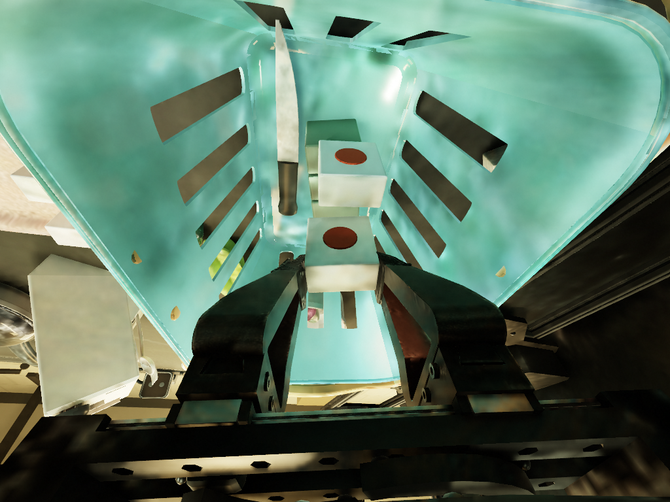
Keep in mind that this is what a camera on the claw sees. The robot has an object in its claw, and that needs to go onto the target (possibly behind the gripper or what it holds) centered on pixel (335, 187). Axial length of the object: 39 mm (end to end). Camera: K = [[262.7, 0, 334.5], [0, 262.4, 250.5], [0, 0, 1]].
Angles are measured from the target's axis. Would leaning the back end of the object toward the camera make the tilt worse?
Yes
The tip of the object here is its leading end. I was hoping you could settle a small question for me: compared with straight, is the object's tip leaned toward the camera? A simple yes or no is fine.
No
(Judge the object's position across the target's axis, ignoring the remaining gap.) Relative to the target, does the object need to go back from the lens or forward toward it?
Forward toward the lens, 2.1 mm.
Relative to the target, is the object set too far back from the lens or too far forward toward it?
Too far back from the lens, 2.1 mm.
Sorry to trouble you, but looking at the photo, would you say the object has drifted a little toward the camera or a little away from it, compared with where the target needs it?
away
